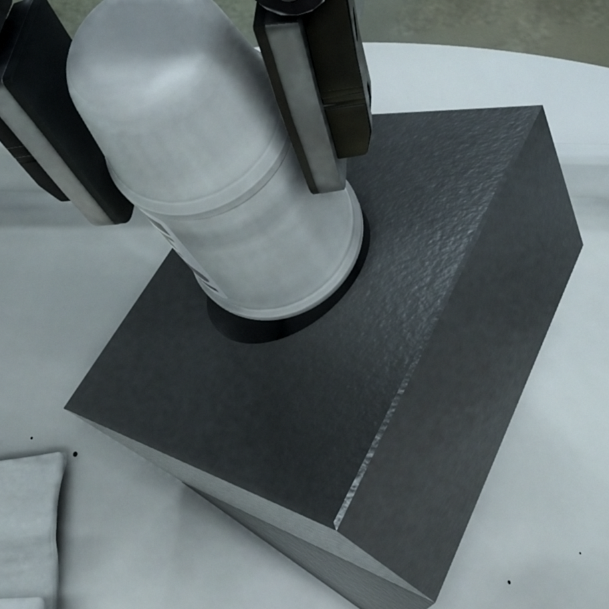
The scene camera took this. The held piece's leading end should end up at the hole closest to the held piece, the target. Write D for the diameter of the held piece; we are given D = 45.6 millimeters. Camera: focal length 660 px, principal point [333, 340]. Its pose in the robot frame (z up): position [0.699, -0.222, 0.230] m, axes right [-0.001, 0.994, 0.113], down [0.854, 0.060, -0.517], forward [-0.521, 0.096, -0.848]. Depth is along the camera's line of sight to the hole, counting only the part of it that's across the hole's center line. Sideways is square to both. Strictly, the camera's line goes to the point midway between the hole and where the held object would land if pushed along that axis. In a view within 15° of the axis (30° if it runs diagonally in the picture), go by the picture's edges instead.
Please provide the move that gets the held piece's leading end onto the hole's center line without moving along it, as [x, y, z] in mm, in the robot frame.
[1.0, -2.2, -1.4]
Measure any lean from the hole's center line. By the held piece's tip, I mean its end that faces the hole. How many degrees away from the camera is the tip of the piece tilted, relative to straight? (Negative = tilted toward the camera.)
24°
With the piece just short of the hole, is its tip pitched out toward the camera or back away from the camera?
Back away from the camera
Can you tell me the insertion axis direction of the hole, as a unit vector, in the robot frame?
[0.08, 0.55, -0.83]
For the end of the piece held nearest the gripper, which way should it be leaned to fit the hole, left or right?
left
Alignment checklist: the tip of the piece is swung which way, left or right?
left
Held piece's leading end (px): [275, 236]
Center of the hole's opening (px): [284, 264]
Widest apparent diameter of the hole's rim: 189 px
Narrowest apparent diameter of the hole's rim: 117 px
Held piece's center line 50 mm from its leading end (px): [195, 120]
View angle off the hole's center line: 52 deg
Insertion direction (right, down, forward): [0.46, 0.53, 0.71]
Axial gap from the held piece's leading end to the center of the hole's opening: 9.0 mm
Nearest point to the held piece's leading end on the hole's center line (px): [266, 242]
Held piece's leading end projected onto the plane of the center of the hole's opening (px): [293, 258]
